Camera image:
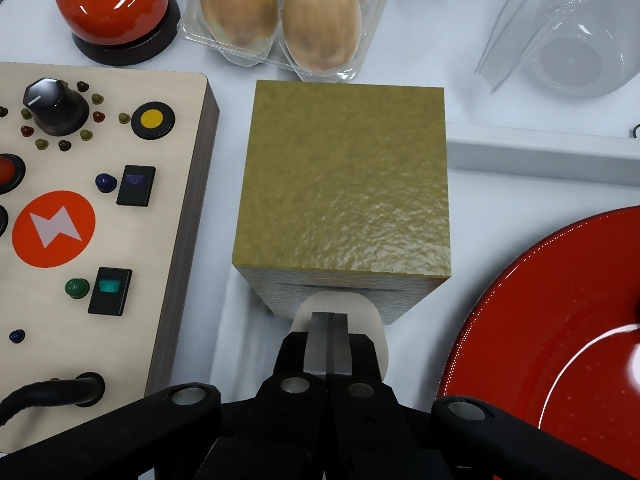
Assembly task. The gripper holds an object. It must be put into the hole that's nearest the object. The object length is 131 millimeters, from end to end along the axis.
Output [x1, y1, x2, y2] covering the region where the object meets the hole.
[250, 180, 450, 380]
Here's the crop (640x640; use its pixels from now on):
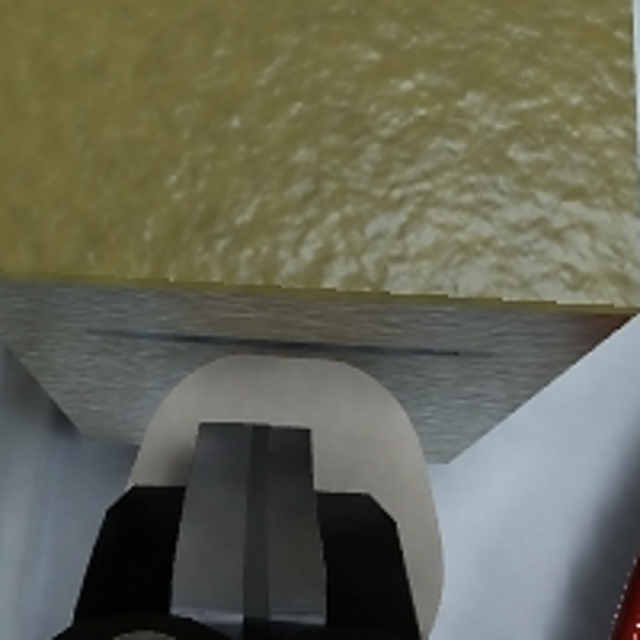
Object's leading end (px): (288, 358)
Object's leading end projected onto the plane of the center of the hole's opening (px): (288, 357)
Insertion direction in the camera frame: [0.06, -0.95, 0.32]

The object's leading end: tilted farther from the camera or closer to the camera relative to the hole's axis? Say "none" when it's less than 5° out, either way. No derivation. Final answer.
none
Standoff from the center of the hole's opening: 0 mm
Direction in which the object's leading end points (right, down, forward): [0.07, -0.94, 0.32]
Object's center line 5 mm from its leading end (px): (285, 408)

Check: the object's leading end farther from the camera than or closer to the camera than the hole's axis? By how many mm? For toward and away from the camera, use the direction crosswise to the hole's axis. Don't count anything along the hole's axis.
6 mm farther

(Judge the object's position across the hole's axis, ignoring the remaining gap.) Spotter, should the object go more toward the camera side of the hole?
Yes
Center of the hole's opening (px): (288, 345)
